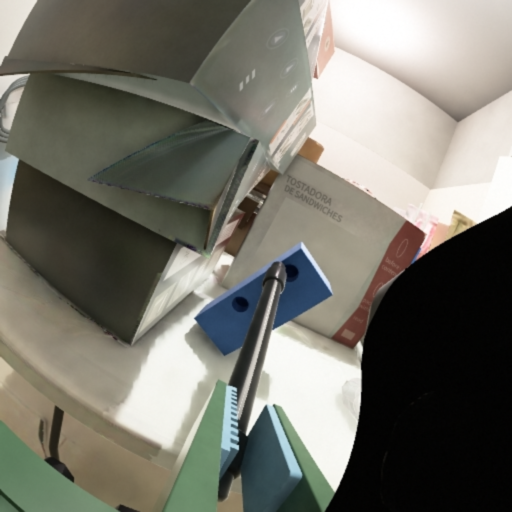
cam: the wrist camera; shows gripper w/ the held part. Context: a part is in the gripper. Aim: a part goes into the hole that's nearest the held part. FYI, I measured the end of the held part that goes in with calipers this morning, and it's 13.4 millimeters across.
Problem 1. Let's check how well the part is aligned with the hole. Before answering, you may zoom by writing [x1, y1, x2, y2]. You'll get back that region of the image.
[250, 230, 350, 330]
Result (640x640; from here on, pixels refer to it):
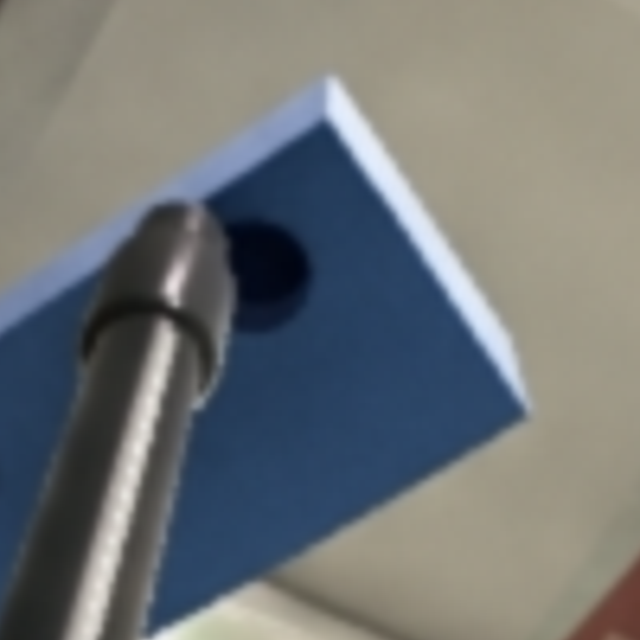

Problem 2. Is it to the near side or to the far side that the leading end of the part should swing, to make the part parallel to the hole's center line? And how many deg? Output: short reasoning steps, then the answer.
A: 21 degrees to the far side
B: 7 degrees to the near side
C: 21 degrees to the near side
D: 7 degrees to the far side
Leading end at (180, 241)
50 mm back along its center line: (135, 402)
If it were straight, that would be at (138, 352)
The difference has a component of 50.2 px to the far side
At about 8.03 px/mm, that's 50.2 / 8.03 = 6.3 mm
Its tail end leans asin(6.3 / 50) = 7° that way, so its leading end points to the near side
Final answer: D

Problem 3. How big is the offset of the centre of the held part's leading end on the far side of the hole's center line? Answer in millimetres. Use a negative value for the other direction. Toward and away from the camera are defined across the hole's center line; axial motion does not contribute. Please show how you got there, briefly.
Leading end at (180, 241), hole at (252, 277)
Gap along the axis ≈ 1.4 mm
Pushed straight in, it lands at (181, 238)
Its miss has a component of 17.9 px to the near side
Scale that way ≈ 6.63 px/mm
Offset = 17.9 / 6.63 = 2.7 mm
Final answer: -2.7

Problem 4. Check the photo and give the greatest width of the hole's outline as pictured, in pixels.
118 px

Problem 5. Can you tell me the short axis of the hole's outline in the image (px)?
112 px

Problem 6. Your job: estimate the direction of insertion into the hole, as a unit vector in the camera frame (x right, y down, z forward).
[0.18, -0.21, 0.96]

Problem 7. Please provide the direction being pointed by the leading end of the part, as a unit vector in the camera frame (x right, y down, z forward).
[0.18, -0.34, 0.92]
